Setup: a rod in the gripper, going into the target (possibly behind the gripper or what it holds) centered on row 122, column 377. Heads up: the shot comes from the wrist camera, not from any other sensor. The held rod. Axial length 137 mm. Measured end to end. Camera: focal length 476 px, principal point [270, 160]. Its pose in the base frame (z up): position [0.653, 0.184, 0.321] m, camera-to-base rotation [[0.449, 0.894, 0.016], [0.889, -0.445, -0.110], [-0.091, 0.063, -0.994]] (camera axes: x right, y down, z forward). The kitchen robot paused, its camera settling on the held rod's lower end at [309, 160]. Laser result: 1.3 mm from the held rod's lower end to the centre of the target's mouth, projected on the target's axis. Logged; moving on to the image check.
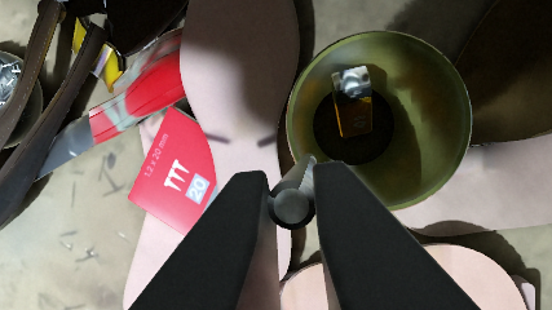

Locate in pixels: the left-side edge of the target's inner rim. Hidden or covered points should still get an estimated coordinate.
[290, 123]
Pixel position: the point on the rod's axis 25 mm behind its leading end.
[307, 163]
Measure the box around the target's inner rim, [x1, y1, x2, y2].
[291, 35, 467, 208]
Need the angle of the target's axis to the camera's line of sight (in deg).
8
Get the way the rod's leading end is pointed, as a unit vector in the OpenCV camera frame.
[0.10, -0.04, 0.99]
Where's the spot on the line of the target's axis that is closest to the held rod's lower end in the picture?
[378, 122]
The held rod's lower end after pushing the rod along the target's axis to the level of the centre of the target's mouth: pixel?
[309, 160]
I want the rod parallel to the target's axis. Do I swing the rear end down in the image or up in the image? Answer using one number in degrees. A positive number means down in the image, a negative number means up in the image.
1
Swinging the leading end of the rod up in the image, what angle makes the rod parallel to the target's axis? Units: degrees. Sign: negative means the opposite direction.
1
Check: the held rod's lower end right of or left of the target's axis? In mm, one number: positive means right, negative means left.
-28
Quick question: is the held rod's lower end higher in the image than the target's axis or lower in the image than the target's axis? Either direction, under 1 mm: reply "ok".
Lower
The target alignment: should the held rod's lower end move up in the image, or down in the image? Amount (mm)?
15 mm up
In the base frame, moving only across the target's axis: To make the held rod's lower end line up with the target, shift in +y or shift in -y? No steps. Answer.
+y
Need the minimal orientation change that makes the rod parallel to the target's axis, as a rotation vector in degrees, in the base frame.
[0, 1, 0]
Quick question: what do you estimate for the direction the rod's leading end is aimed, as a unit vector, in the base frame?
[0.02, -0.01, -1.00]
